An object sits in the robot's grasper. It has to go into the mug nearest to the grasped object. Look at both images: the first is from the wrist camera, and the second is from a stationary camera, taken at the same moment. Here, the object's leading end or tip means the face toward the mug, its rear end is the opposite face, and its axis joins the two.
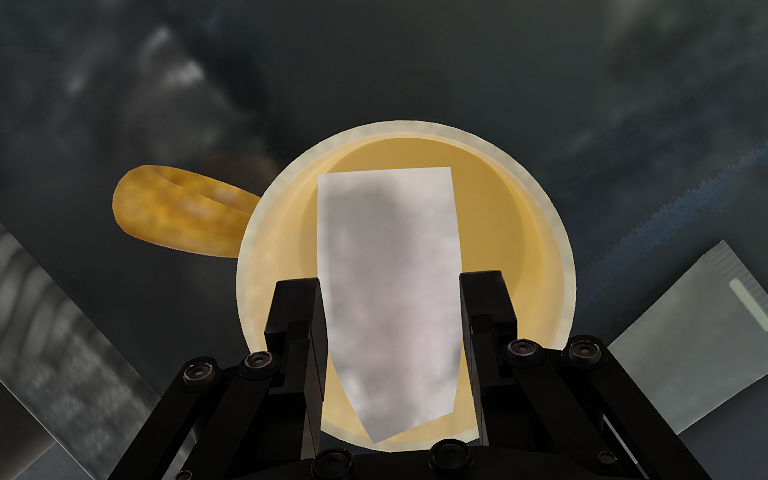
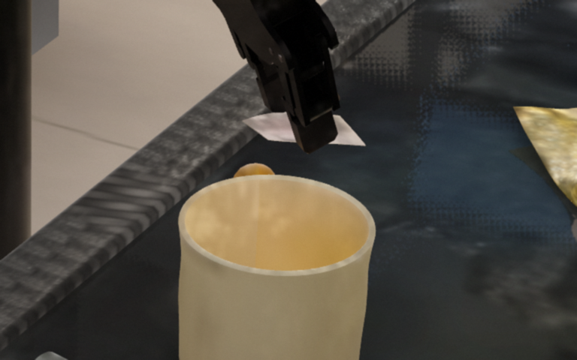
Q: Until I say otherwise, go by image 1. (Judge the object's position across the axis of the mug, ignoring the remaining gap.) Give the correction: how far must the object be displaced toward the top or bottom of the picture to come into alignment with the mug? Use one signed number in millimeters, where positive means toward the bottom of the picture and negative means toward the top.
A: +5 mm
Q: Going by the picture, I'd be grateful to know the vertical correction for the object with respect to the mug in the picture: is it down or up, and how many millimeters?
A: Down, 5 mm
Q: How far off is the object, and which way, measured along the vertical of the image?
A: 5 mm toward the top
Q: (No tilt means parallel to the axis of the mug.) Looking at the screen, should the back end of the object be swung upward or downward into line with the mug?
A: downward
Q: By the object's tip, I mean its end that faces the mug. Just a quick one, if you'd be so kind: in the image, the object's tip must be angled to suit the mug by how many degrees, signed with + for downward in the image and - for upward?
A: -15°
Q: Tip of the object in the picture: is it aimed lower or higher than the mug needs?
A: lower
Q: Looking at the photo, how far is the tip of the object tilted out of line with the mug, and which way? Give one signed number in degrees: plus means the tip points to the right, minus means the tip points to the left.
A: -2°
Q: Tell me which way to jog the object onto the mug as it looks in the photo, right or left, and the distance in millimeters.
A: Right, 1 millimeter
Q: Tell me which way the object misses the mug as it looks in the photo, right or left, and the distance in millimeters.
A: Left, 1 millimeter
